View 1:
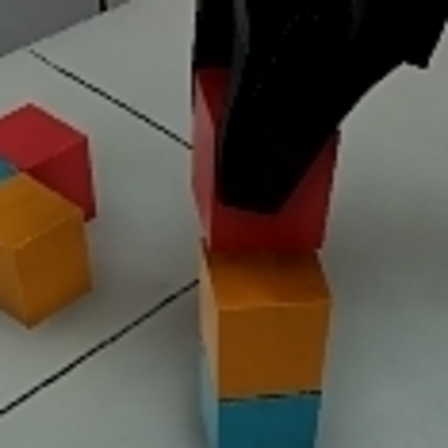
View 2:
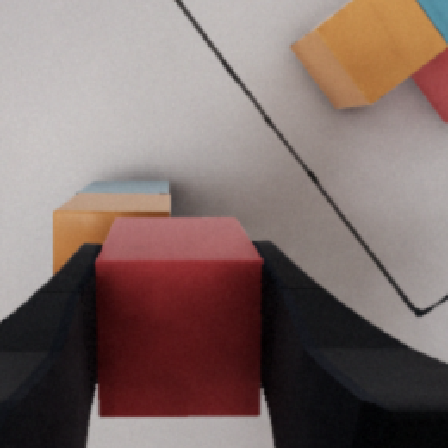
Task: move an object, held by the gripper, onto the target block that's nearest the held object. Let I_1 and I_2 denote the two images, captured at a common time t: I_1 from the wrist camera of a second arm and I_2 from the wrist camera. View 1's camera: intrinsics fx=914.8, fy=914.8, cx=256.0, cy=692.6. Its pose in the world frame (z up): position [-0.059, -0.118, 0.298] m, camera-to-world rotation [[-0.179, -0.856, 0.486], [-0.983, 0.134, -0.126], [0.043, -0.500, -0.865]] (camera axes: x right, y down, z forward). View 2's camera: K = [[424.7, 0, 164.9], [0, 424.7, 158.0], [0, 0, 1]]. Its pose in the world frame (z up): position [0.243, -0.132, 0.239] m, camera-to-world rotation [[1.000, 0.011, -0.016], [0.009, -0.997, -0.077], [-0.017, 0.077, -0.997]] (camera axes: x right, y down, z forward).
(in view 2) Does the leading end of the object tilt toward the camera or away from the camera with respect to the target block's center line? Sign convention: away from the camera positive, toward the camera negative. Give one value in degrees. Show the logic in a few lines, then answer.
Leading end at (175, 275)
30 mm back along its center line: (178, 320)
If it were straight, that would be at (176, 315)
The difference has a component of 4.9 px away from the camera
At about 3.68 px/mm, that's 4.9 / 3.68 = 1.3 mm
Its back end leans asin(1.3 / 30) = 2° that way, so its leading end points toward the camera
=> -2

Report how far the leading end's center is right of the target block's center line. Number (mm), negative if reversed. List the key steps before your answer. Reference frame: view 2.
Leading end at (175, 275), target block at (110, 269)
Gap along the axis ≈ 3.6 mm
Pushed straight on, it lands at (175, 271)
Its miss has a component of 64.2 px right
Scale that way ≈ 2.92 px/mm
Offset = 64.2 / 2.92 = 22.0 mm
=> 22.0

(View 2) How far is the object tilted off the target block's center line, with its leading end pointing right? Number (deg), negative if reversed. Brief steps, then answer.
Leading end at (175, 275)
30 mm back along its center line: (178, 320)
If it were straight, that would be at (176, 315)
The difference has a component of 3.0 px right
At about 3.81 px/mm, that's 3.0 / 3.81 = 0.8 mm
Its back end leans asin(0.8 / 30) = 2° that way, so its leading end points left
=> -2
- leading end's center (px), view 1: (255, 218)
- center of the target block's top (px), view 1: (264, 266)
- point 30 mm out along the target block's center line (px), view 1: (269, 182)
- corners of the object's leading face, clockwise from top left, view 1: (191, 187), (298, 185), (322, 250), (209, 254)
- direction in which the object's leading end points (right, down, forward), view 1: [-0.09, 0.52, 0.85]
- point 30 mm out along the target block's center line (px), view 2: (94, 306)
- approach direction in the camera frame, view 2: [0.02, -0.08, 1.00]
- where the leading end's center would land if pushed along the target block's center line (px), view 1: (255, 227)
